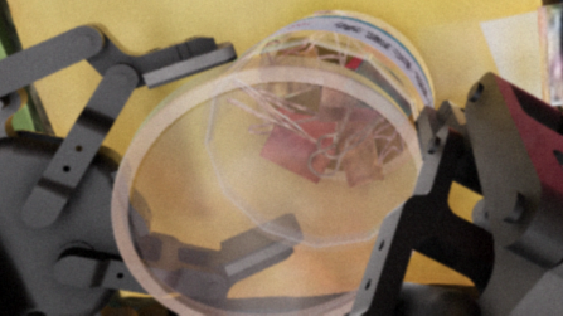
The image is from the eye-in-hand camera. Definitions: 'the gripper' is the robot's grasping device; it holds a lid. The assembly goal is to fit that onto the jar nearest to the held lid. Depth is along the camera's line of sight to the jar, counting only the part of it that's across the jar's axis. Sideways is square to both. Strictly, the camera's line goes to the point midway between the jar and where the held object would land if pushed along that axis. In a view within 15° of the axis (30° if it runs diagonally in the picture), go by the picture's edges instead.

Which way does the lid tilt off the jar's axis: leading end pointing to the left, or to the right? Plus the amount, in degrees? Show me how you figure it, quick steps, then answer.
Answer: Leading end at (281, 197)
10 mm back along its center line: (283, 215)
If it were straight, that would be at (271, 214)
The difference has a component of 10.3 px to the right
At about 3.18 px/mm, that's 10.3 / 3.18 = 3.2 mm
Its back end leans asin(3.2 / 10) = 19° that way, so its leading end points to the left
=> left, 19°
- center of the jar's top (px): (312, 151)
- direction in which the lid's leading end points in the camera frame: [-0.21, -0.36, 0.91]
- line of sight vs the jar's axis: 29°
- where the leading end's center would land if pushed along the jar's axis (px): (310, 150)
